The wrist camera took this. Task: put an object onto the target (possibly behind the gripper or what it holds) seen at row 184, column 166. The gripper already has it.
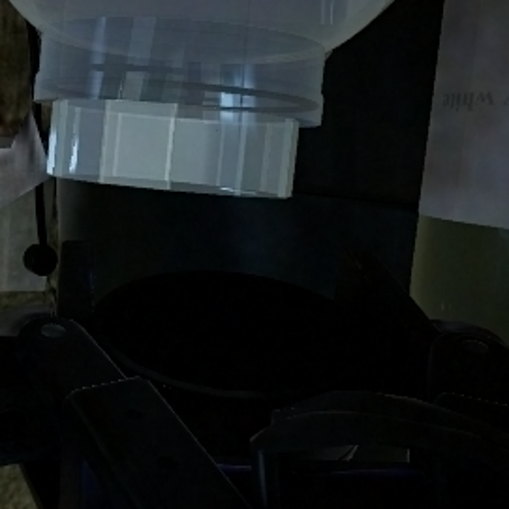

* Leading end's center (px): [226, 323]
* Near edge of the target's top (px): [159, 189]
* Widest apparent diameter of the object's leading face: 284 px
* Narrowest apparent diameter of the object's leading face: 126 px
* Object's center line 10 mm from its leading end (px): [223, 367]
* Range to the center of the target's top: 15.2 cm
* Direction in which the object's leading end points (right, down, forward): [0.01, -0.95, -0.30]
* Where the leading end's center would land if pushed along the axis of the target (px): [240, 191]

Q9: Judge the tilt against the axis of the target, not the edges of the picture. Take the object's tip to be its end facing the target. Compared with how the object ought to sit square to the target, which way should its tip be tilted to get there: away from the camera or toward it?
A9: Away from the camera

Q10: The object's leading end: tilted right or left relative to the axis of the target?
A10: Left

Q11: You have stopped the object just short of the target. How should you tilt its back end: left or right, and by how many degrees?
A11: Left, 2°

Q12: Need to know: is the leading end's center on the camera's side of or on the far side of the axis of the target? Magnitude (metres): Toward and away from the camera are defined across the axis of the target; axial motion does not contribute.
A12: Unclear from this view: somewhere between 0.005 m to the camera's side and 0.021 m to the far side. A closer look or another angle would help.
